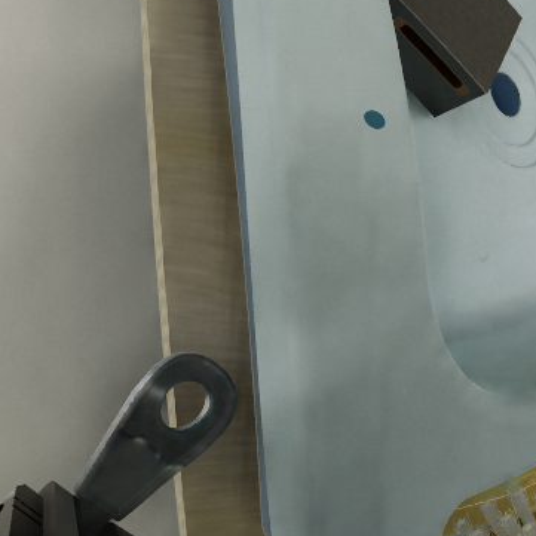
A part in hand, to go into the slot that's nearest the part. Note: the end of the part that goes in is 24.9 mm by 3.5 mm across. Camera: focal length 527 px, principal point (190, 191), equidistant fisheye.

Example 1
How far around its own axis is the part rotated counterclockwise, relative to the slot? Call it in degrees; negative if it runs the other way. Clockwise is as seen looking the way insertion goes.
-12

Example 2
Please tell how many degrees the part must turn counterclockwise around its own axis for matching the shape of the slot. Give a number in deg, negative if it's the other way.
12

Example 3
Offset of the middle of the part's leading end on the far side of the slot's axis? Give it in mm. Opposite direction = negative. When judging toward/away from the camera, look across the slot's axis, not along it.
7.7

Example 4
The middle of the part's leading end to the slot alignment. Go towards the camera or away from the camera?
Towards

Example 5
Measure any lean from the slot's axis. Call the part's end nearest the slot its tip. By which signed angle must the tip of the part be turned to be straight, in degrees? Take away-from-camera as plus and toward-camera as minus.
-4°

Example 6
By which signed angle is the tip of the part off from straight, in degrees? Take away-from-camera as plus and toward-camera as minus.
+4°
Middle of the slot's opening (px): (431, 56)
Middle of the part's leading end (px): (219, 365)
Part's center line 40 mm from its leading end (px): (108, 496)
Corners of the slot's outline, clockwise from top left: (398, 29), (406, 23), (464, 85), (455, 89)
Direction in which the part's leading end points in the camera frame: [0.62, -0.69, 0.36]
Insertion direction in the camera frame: [0.62, -0.73, 0.29]
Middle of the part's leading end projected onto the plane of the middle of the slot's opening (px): (425, 72)
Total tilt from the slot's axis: 4°
